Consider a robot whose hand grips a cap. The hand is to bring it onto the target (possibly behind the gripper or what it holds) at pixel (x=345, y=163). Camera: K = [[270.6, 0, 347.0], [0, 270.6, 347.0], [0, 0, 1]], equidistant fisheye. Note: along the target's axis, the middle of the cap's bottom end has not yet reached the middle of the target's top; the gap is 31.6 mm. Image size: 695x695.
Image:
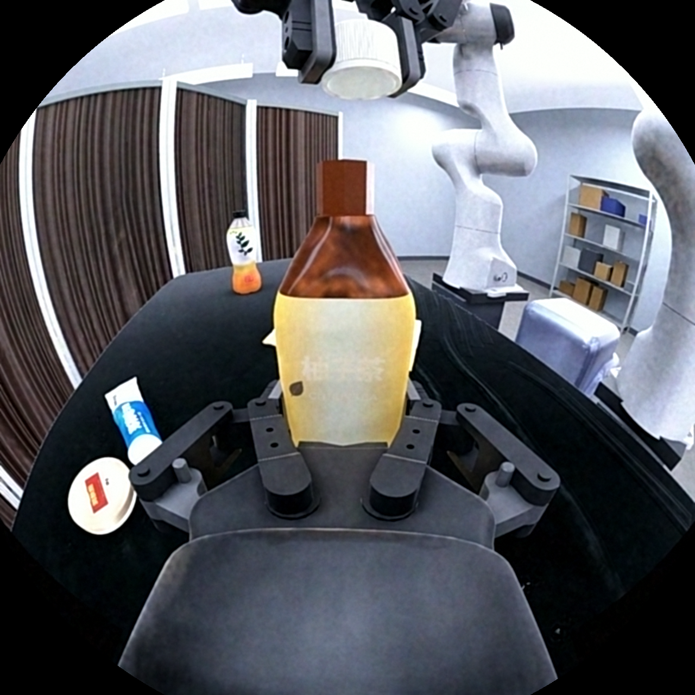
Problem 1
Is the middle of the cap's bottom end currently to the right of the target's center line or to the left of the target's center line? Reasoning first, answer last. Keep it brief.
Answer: Lower end at x=361, y=84, target at x=345, y=163
Gap along the axis ≈ 31.6 mm
Pushed straight on, it lands at x=361, y=158
Its miss has a component of 16.5 px right
Scale that way ≈ 2.62 px/mm
Offset = 16.5 / 2.62 = 6.3 mm
So: Right

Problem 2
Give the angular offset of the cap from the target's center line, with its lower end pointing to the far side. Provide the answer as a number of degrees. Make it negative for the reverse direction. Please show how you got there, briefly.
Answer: Lower end at x=361, y=84
20 mm back along its center line: x=359, y=47
If it were straight, that would be at x=361, y=45
The difference has a component of 1.8 px to the far side
At about 1.18 px/mm, that's 1.8 / 1.18 = 1.5 mm
Its back end leans asin(1.5 / 20) = 4° that way, so its lower end points to the near side
So: -4

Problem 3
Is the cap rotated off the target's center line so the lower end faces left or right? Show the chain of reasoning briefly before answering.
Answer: Lower end at x=361, y=84
20 mm back along its center line: x=359, y=47
If it were straight, that would be at x=361, y=45
The difference has a component of 2.2 px left
At about 2.66 px/mm, that's 2.2 / 2.66 = 0.8 mm
Its back end leans asin(0.8 / 20) = 2° that way, so its lower end points right
So: Right

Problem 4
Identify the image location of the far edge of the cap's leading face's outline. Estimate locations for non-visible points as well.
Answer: x=360, y=100

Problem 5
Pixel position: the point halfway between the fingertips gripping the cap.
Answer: x=358, y=67

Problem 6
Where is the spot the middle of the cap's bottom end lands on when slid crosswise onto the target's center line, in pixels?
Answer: x=345, y=96
